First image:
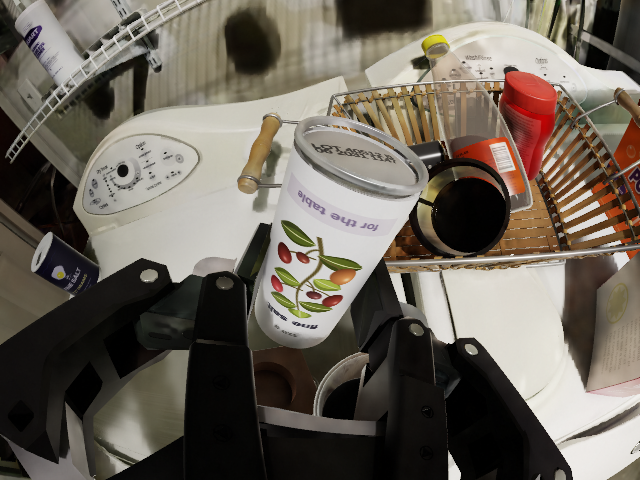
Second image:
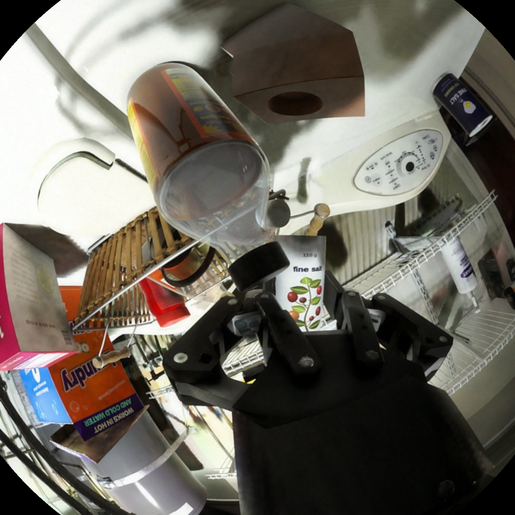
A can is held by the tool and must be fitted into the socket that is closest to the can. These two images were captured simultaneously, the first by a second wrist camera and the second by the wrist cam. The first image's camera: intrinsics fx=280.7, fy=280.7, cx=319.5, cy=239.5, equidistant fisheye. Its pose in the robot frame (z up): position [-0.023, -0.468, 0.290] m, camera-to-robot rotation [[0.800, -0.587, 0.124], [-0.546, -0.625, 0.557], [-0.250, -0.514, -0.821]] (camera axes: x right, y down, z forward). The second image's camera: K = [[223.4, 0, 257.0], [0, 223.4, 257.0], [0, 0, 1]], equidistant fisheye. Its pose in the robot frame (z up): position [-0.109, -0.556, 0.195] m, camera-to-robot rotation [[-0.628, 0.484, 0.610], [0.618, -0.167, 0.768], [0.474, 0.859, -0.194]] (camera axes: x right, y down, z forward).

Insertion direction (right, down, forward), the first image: [-0.26, 0.76, 0.60]
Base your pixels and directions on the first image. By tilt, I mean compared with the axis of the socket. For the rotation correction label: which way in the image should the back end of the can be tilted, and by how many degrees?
Left, 2.4°
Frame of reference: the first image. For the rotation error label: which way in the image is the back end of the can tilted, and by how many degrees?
Right, 2.4°
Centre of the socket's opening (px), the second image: [295, 104]
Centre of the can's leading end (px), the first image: [295, 311]
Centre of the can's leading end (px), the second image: [299, 235]
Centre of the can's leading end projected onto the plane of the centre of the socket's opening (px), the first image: [269, 385]
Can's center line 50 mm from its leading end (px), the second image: [296, 300]
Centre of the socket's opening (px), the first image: [269, 385]
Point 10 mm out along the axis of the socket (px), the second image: [296, 115]
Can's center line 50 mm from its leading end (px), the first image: [325, 241]
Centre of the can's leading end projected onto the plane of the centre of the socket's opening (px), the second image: [294, 105]
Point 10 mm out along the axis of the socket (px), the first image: [270, 381]
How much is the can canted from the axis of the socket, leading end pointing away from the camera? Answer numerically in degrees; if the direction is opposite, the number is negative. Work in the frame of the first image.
5.0
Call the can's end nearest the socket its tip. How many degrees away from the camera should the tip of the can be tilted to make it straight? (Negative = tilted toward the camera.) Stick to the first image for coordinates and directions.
-5.0°
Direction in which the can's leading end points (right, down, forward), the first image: [-0.28, 0.69, 0.66]
